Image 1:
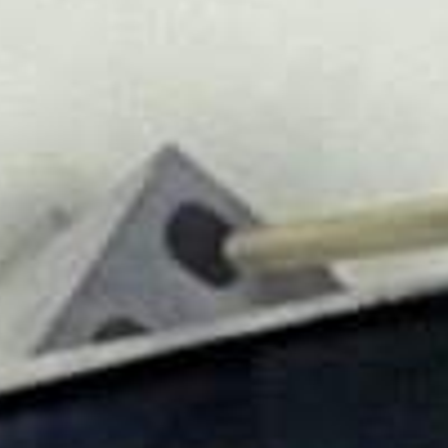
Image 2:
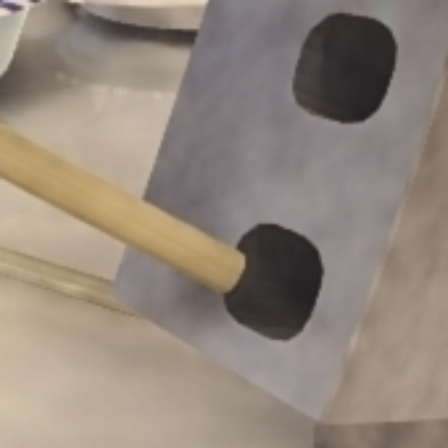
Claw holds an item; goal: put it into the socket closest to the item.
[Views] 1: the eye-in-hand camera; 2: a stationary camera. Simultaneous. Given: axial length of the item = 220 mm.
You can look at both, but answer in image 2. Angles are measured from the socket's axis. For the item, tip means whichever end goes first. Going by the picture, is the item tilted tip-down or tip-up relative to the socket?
tip-down
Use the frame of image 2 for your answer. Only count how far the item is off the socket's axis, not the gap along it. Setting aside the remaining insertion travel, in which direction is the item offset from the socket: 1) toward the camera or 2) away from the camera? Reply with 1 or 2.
2
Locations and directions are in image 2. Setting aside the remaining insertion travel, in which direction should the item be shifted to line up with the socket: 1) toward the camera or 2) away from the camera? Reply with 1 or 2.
1
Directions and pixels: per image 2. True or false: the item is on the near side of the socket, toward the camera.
False
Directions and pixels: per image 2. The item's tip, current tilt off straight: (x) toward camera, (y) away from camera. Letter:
x
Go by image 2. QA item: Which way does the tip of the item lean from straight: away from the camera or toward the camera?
The tip leans 13° toward the camera.
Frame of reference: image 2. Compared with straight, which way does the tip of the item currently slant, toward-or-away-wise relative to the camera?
Toward the camera
